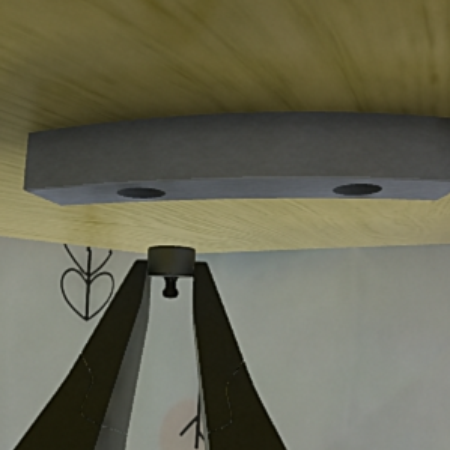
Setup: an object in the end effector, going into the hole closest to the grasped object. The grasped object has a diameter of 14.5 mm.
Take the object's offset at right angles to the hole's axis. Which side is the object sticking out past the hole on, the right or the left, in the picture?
right
